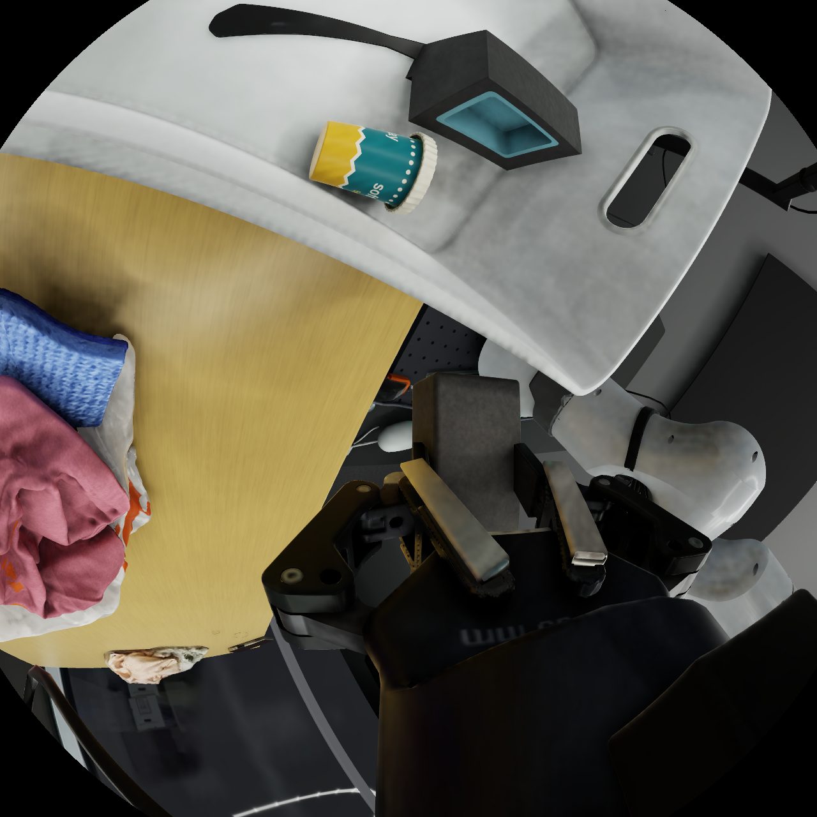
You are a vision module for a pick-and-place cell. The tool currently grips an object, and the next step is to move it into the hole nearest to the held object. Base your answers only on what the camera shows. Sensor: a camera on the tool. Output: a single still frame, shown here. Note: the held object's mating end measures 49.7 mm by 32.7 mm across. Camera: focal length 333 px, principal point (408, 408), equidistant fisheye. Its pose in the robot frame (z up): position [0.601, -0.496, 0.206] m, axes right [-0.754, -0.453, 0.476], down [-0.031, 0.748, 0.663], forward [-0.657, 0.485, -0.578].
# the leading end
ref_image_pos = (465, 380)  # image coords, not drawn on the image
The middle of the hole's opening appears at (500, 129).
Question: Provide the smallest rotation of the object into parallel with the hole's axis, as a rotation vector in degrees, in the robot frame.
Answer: [-19, -8, 9]

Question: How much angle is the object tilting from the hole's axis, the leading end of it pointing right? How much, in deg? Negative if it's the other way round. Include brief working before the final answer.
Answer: Leading end at (465, 380)
50 mm back along its center line: (466, 476)
If it were straight, that would be at (456, 467)
The difference has a component of 12.1 px right
At about 1.83 px/mm, that's 12.1 / 1.83 = 6.6 mm
Its rear end leans asin(6.6 / 50) = 8° that way, so its leading end points left
Answer: -8

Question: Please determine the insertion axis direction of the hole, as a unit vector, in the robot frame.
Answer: [0.15, -0.87, -0.46]

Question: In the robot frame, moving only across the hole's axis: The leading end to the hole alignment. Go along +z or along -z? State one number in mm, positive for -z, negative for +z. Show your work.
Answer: Move right ≈ 11.9 mm, along [-0.61, -0.45, 0.65]
Move to the far side ≈ -6.1 mm, along [-0.78, 0.19, -0.60]
z: 11.9 × 0.65 + -6.1 × -0.6 = 11.4 mm
Answer: -11.4

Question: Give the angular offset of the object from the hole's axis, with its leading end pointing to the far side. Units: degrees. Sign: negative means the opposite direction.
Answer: 21

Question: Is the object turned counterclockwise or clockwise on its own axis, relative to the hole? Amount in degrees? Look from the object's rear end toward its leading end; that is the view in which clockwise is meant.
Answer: 17° counterclockwise

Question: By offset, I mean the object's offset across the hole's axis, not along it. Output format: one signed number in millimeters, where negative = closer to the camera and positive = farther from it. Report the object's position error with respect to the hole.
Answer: 6.1

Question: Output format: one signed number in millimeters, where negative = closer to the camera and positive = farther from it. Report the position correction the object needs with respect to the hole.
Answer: -6.1

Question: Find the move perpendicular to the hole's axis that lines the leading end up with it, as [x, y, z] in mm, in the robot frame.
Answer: [-2.5, -6.5, 11.4]

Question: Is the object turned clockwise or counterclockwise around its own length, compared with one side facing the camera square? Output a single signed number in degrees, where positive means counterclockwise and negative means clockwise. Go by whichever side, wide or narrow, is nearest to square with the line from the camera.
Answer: -29
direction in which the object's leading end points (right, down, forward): [0.00, -0.99, 0.12]
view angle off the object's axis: 78°
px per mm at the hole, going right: 1.8
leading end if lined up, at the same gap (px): (488, 385)
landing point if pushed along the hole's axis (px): (478, 133)
